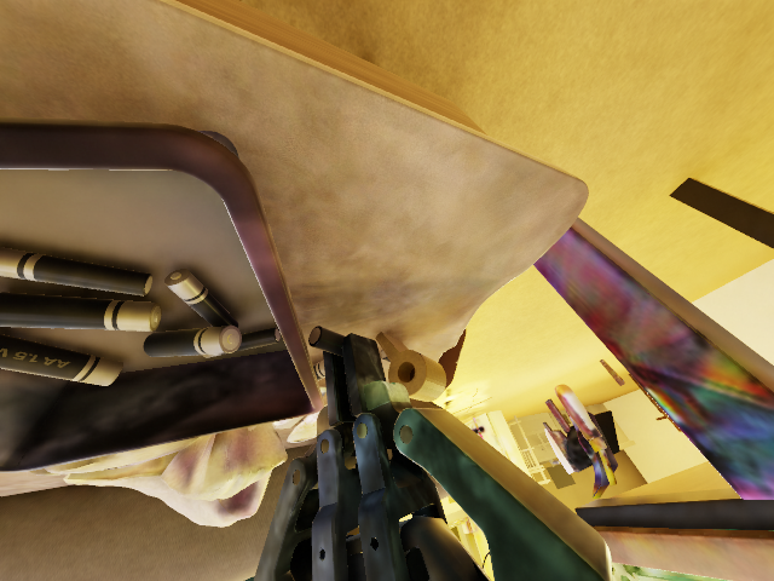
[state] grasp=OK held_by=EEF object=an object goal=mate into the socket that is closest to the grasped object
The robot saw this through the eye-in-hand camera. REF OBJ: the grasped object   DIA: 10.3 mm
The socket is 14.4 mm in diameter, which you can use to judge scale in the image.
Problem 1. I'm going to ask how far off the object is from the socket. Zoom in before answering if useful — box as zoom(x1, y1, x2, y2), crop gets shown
zoom(290, 270, 430, 410)
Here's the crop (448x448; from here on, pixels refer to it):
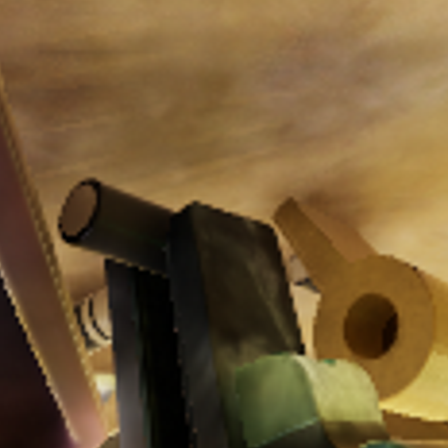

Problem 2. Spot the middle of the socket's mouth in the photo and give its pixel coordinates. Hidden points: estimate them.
(370, 326)

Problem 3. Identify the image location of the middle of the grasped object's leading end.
(275, 281)

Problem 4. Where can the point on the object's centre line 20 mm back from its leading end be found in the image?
(197, 253)

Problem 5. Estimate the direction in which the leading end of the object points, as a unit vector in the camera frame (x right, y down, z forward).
[0.63, 0.42, 0.66]

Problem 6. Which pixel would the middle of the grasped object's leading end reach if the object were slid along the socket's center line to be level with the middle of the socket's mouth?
(384, 323)

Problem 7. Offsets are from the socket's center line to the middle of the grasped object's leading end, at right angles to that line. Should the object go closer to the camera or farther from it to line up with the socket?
Farther

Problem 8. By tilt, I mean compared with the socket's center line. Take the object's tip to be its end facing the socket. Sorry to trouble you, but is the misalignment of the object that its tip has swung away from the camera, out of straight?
No

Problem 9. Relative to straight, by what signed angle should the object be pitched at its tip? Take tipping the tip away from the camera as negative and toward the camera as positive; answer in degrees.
-3.2°
